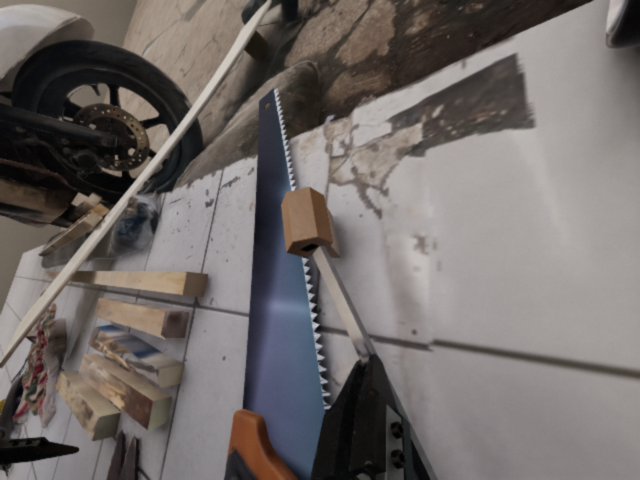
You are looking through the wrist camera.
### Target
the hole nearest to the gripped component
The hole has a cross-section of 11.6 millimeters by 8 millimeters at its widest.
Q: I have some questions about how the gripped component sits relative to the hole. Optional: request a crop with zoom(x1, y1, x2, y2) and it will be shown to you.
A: zoom(270, 210, 370, 310)
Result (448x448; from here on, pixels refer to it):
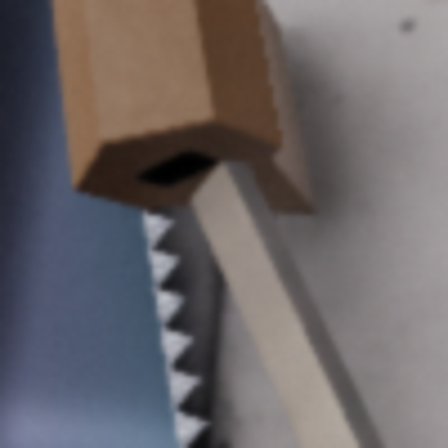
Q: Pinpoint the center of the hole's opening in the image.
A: (177, 169)
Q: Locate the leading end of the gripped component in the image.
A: (217, 179)
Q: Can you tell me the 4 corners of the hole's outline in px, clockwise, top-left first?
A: (133, 177), (188, 150), (220, 161), (167, 187)
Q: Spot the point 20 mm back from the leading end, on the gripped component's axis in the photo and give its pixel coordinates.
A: (270, 291)
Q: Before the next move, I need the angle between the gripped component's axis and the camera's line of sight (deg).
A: 64°
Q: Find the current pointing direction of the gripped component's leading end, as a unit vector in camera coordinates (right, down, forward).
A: [-0.39, -0.80, 0.46]
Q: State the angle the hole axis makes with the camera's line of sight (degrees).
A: 67°
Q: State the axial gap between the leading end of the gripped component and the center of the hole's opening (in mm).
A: 5.0 mm
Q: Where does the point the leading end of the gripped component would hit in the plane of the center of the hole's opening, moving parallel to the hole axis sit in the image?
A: (213, 150)
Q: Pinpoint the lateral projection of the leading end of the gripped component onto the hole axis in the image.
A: (181, 198)
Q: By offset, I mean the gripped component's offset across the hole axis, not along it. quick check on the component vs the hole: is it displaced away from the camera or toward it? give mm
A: toward the camera, 5.3 mm
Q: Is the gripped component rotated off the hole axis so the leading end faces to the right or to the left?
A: Left
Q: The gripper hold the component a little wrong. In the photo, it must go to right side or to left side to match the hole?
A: Left side
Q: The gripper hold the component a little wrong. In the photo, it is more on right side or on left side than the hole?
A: Right side
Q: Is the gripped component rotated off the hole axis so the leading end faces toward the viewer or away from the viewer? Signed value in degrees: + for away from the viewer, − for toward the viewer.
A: 4
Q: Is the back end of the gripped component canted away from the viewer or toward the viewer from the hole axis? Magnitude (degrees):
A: Toward, 4°
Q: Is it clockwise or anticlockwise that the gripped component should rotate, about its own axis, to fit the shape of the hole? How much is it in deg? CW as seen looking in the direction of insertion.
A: Unclear from this view: somewhere between 27° clockwise and 6° anticlockwise. A closer look or another angle would help.
